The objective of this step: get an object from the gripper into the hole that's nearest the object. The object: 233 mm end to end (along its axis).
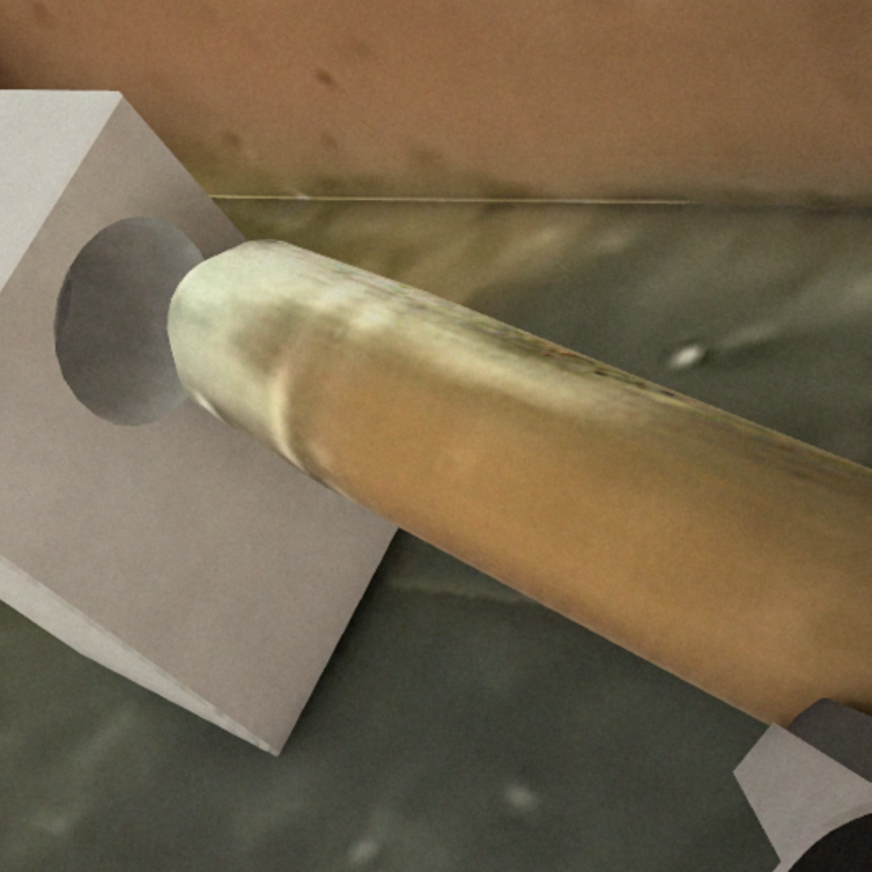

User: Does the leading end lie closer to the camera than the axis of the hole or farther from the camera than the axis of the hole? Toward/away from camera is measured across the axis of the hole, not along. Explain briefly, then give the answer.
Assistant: Leading end at (211, 313), hole at (140, 323)
Gap along the axis ≈ 11.6 mm
Pushed straight in, it lands at (134, 298)
Its miss has a component of 10.7 px closer to the camera
Scale that way ≈ 6.73 px/mm
Offset = 10.7 / 6.73 = 1.6 mm
So: Closer

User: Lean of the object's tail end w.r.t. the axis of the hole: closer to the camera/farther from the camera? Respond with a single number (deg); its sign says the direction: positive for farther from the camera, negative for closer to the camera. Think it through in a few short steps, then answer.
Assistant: If it were straight, the object would be seen about 47° from end-on
It's seen about 46° from end-on
Its tail end leans 47 - 46 = 1° closer to the camera, so its leading end points farther from the camera
So: -1

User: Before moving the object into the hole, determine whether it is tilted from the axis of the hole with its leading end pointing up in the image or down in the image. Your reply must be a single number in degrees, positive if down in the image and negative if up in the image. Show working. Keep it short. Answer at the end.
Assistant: Leading end at (211, 313)
50 mm back along its center line: (666, 523)
If it were straight, that would be at (713, 409)
The difference has a component of 120.4 px down in the image
At about 13.95 px/mm, that's 120.4 / 13.95 = 8.6 mm
Its tail end leans asin(8.6 / 50) = 10° that way, so its leading end points up in the image
So: -10

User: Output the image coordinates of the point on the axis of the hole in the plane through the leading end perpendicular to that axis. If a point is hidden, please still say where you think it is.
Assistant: (217, 339)
